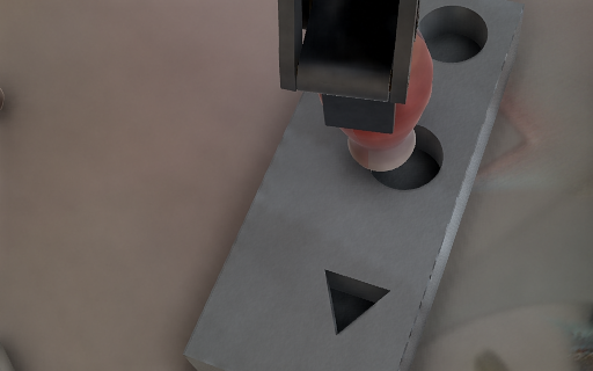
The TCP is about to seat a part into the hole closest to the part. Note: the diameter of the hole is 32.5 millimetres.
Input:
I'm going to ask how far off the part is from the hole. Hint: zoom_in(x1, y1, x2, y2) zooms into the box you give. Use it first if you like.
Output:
zoom_in(320, 80, 510, 270)
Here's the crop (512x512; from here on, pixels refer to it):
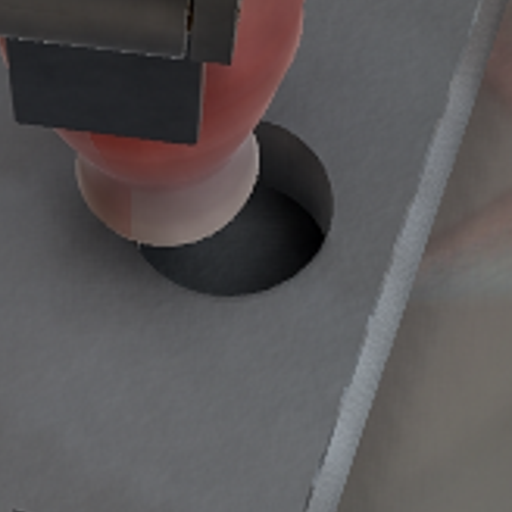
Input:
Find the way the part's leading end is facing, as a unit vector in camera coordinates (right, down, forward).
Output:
[0.15, 0.47, 0.87]
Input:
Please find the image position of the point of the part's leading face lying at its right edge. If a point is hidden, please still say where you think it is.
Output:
[256, 165]
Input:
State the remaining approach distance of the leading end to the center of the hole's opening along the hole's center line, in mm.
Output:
10.5 mm
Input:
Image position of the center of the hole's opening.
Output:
[229, 204]
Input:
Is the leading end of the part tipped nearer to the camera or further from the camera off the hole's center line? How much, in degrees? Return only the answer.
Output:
Nearer, 1°
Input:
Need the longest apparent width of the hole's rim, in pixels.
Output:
206 px
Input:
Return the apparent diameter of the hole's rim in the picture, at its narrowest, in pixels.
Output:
179 px
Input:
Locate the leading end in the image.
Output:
[168, 172]
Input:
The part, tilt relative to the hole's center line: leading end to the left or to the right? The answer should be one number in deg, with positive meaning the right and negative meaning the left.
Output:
1
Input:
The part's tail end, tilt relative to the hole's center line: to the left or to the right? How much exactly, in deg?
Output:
Left, 1°
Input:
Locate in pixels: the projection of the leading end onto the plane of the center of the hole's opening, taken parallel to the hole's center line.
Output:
[171, 205]
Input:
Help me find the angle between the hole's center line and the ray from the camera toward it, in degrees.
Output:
30°
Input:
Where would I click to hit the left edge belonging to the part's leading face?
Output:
[80, 179]
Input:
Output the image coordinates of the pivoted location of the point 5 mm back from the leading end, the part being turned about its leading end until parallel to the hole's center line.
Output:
[166, 155]
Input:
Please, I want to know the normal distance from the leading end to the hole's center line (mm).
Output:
9.1 mm
